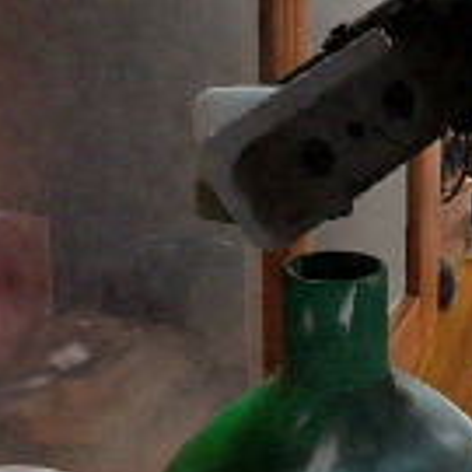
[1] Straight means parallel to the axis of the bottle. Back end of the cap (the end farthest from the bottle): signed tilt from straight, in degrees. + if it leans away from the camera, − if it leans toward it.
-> 5°
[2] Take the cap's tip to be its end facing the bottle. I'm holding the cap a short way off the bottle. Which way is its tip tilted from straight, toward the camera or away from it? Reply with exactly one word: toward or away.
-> toward
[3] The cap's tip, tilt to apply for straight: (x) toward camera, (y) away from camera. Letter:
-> y
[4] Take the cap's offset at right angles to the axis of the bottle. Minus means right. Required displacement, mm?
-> -11.9 mm
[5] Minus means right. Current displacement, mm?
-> 11.9 mm
